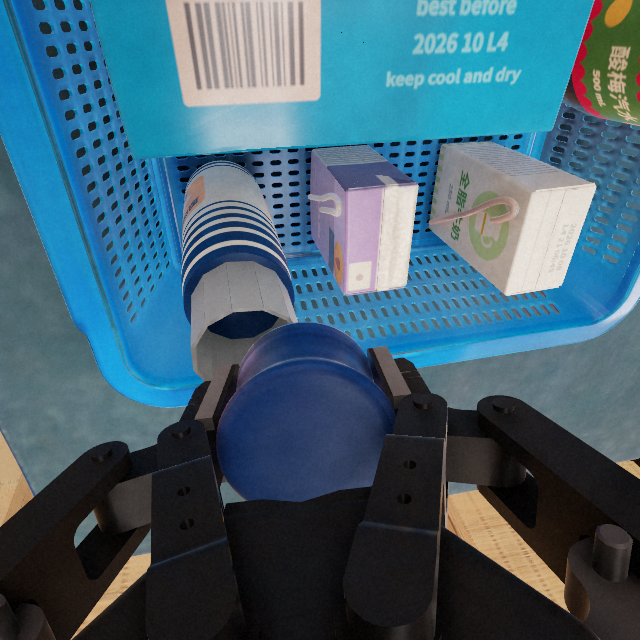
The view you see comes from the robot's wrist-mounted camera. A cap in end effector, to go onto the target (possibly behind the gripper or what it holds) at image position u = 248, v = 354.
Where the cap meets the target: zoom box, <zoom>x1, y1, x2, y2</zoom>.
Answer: <zoom>60, 160, 440, 540</zoom>
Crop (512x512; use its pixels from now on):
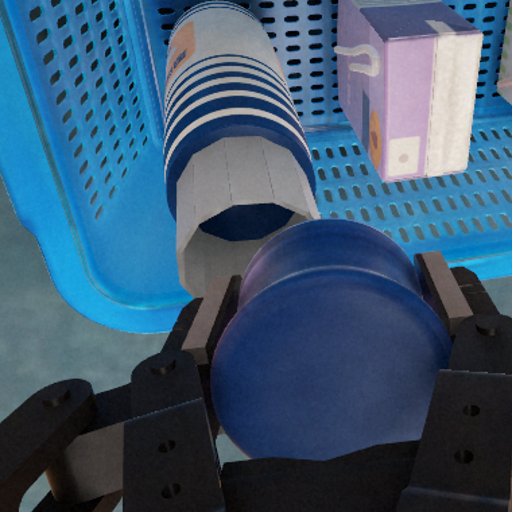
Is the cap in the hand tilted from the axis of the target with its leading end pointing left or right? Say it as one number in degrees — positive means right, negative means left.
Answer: +7
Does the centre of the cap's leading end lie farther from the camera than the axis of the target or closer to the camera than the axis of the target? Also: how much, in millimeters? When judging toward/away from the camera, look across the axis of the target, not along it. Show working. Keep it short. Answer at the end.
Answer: Leading end at (330, 303), target at (254, 262)
Gap along the axis ≈ 15.1 mm
Pushed straight on, it lands at (319, 267)
Its miss has a component of 20.2 px farther from the camera
Scale that way ≈ 2.83 px/mm
Offset = 20.2 / 2.83 = 7.1 mm
Answer: 7.1 mm farther
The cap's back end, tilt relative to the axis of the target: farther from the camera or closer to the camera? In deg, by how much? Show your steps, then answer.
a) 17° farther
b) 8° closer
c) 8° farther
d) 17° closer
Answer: If it were straight, the cap would be seen about 44° from end-on
It's seen about 27° from end-on
Its back end leans 44 - 27 = 17° closer to the camera, so its leading end points farther from the camera
Answer: d
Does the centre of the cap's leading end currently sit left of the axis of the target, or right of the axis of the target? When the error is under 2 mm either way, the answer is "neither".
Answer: Right
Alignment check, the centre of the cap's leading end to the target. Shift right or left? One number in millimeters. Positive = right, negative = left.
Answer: -16.9
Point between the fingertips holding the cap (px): (331, 303)
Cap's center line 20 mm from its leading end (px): (333, 345)
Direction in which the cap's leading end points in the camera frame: [-0.06, -0.32, 0.95]
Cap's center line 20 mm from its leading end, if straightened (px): (348, 362)
